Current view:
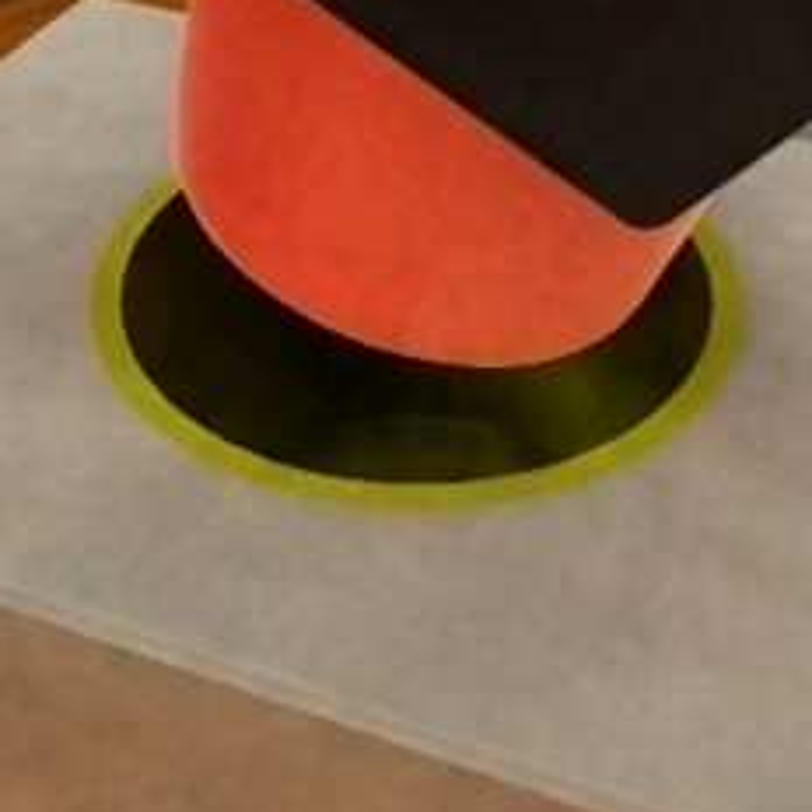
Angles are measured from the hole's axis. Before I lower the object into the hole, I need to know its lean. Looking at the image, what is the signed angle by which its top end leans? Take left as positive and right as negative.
-16°
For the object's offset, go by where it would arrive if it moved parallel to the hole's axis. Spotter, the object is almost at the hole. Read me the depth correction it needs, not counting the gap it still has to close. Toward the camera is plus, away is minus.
+2 mm
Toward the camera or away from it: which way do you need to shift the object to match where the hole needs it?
Toward
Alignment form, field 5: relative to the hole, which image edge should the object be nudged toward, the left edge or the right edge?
Right edge
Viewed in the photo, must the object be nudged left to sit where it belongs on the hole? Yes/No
No
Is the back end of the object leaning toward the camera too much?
Yes
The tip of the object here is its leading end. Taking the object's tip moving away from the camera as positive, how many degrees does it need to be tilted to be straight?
-2°
